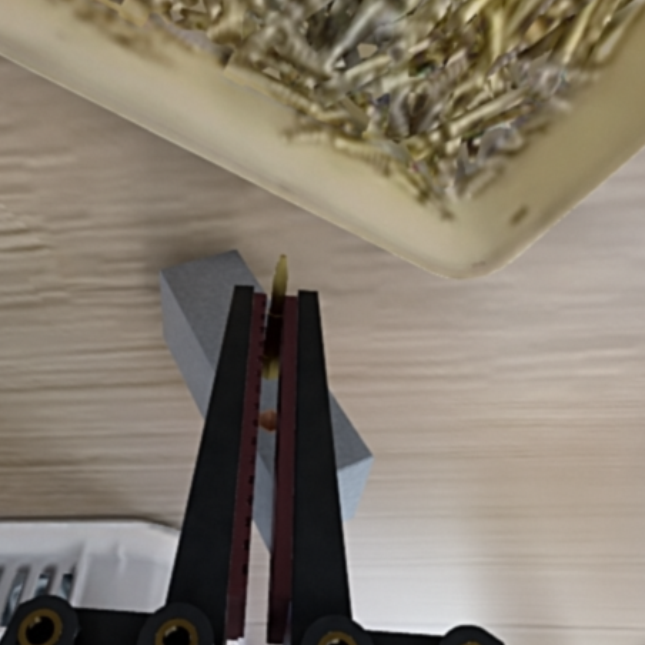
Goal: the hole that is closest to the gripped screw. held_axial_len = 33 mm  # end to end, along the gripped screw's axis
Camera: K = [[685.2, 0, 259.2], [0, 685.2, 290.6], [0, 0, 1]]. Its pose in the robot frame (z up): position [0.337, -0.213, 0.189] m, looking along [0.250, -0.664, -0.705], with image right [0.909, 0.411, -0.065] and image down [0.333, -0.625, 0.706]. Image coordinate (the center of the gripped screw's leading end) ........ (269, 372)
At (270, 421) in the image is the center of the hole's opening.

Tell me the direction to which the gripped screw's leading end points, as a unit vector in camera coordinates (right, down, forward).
[-0.09, 0.87, 0.49]
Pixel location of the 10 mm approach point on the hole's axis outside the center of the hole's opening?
(273, 400)
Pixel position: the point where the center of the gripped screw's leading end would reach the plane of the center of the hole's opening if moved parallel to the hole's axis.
(260, 441)
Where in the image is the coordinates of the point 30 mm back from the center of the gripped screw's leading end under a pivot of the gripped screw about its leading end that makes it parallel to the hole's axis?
(278, 289)
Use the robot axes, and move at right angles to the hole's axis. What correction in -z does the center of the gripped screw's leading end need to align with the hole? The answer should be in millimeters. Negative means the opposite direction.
7
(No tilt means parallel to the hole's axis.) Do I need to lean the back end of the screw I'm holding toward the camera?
Yes.
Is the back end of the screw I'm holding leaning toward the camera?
No.
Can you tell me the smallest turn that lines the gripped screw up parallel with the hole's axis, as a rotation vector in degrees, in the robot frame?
[15, 6, 1]
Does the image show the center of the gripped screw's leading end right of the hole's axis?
no
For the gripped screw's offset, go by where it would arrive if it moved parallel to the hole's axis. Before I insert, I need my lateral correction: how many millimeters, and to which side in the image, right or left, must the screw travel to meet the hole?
2 mm, right
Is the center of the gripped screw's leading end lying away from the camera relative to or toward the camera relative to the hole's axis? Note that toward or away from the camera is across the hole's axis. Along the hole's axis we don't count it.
toward
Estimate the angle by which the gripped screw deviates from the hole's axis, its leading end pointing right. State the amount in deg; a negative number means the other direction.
0
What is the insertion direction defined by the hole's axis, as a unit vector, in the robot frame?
[0.35, -0.94, 0.00]
